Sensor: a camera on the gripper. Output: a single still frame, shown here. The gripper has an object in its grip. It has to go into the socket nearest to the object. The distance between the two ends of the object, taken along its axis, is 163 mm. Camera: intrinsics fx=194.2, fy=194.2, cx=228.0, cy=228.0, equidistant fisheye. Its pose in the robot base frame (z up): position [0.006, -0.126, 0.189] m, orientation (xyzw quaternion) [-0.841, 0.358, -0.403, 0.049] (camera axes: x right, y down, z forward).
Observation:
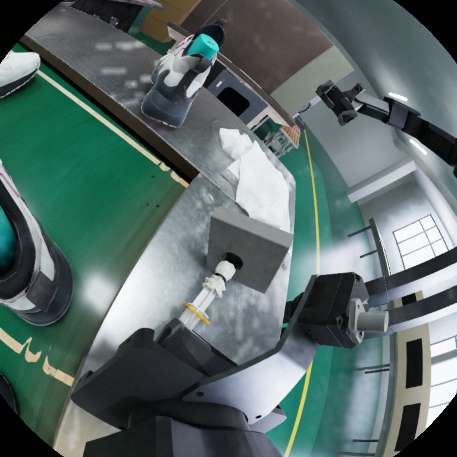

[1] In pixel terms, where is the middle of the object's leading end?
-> (230, 264)
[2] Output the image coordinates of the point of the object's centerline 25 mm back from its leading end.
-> (217, 282)
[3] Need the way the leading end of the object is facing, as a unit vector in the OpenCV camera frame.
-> [0.51, -0.61, 0.60]
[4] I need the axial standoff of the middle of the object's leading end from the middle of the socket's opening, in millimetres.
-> 3
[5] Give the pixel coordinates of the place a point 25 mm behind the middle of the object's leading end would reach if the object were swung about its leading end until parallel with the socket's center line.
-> (219, 282)
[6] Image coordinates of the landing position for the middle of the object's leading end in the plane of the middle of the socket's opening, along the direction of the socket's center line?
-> (231, 262)
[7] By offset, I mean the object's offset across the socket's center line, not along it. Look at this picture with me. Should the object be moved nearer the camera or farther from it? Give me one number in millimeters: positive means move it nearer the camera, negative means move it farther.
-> +3 mm
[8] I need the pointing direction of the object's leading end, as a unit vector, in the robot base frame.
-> [0.99, 0.00, 0.15]
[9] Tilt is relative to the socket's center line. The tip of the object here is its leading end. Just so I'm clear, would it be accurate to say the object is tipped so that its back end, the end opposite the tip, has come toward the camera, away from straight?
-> No
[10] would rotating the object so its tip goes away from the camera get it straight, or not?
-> yes
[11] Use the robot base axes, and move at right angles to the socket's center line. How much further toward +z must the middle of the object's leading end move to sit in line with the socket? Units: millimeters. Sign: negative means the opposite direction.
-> 3
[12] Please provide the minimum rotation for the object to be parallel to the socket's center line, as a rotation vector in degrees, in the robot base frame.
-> [0, 9, 0]
